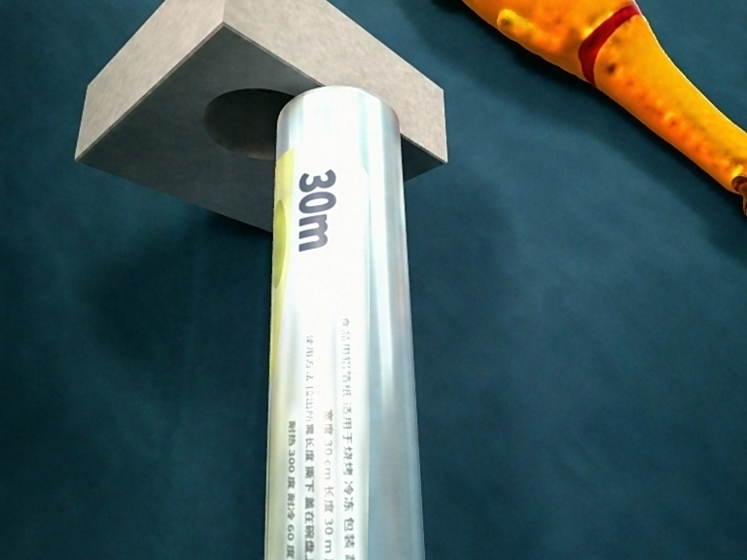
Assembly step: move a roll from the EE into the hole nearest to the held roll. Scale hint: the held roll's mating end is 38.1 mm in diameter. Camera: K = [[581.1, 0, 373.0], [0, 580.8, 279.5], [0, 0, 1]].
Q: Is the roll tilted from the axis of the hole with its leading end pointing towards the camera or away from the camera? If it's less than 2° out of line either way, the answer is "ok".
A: ok
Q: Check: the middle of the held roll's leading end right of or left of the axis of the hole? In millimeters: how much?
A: Right, 23.0 mm
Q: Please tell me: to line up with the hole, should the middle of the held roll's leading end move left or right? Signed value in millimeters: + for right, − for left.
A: -23.0
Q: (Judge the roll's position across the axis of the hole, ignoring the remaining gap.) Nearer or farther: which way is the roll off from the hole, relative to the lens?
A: Nearer
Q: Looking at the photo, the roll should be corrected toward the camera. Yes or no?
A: No
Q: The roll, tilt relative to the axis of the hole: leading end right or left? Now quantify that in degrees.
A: Left, 1°
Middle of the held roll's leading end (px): (338, 121)
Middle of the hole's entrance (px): (265, 127)
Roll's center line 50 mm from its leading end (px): (340, 270)
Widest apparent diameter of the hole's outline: 124 px
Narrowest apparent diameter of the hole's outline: 70 px
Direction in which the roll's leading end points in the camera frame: [-0.03, -0.94, 0.34]
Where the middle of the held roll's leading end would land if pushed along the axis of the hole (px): (338, 120)
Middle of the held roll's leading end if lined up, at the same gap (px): (265, 128)
